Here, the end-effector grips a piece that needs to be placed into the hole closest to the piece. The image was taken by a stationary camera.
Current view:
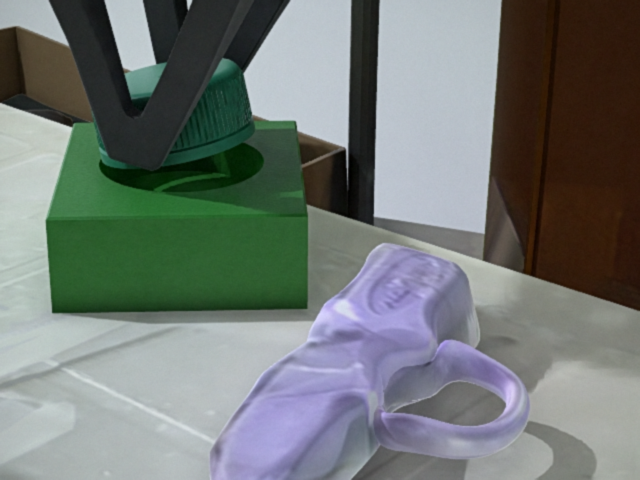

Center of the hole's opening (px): (181, 161)
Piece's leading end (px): (178, 143)
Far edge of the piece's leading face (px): (179, 124)
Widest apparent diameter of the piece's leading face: 156 px
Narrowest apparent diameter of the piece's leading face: 38 px
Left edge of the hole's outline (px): (98, 163)
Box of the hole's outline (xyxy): [99, 133, 263, 192]
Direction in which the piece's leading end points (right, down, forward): [0.18, 0.93, 0.32]
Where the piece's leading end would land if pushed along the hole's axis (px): (179, 161)
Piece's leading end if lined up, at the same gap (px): (181, 143)
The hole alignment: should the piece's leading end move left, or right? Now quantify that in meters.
0.0007 m right
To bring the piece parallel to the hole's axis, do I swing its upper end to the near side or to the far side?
Near side
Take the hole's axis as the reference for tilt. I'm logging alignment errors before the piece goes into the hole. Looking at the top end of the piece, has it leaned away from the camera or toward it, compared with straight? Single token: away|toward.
away
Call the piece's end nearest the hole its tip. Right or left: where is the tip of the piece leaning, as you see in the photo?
right
